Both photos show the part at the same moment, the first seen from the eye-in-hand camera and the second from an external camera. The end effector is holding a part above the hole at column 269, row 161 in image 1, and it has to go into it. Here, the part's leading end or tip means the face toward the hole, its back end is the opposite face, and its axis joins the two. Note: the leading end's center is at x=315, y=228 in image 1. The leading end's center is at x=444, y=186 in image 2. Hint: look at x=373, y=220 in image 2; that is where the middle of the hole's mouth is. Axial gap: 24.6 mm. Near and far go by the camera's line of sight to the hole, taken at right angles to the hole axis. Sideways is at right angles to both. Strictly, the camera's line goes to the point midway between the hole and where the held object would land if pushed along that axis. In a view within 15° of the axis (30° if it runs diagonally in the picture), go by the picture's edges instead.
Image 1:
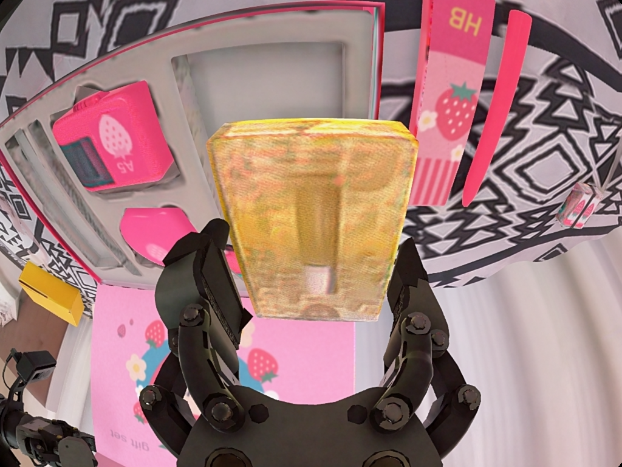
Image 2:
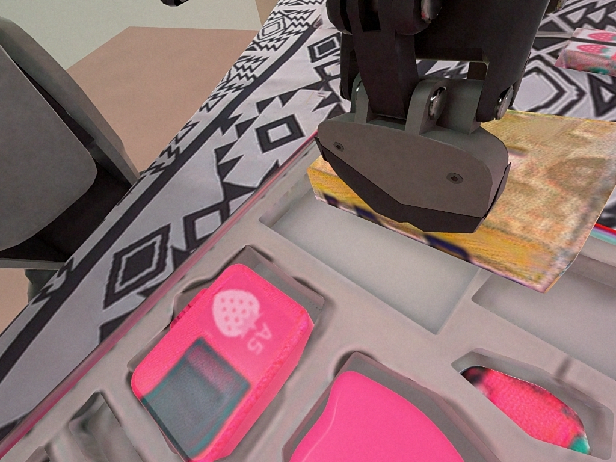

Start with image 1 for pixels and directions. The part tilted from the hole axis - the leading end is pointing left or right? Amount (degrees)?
0.5 degrees right

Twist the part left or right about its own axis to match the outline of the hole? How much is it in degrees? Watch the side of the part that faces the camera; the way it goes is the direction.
0.2 degrees left

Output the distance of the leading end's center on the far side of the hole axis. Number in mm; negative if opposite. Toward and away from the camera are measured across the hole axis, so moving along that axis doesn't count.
22.8

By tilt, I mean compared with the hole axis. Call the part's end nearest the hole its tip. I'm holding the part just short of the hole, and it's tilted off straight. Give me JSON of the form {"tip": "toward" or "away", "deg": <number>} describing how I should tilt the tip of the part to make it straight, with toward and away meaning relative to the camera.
{"tip": "toward", "deg": 8.6}

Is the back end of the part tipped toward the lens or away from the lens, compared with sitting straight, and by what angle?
Toward the lens, 8.6°
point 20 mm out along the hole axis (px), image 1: x=263, y=183
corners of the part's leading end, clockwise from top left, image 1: x=223, y=123, x=403, y=119, x=373, y=293, x=262, y=294
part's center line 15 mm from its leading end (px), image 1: x=315, y=247
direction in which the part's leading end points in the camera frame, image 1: [0.02, -0.65, 0.76]
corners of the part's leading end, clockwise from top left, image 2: x=383, y=126, x=613, y=169, x=562, y=302, x=315, y=198
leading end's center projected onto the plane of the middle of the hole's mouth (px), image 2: x=434, y=213
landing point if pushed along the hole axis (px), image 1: x=316, y=198

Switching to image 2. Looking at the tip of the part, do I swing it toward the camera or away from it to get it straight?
Away

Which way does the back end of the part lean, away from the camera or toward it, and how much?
Away from the camera, 3.7 degrees.

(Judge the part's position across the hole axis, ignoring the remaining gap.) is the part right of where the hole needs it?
yes

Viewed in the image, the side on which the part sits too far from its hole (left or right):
Right
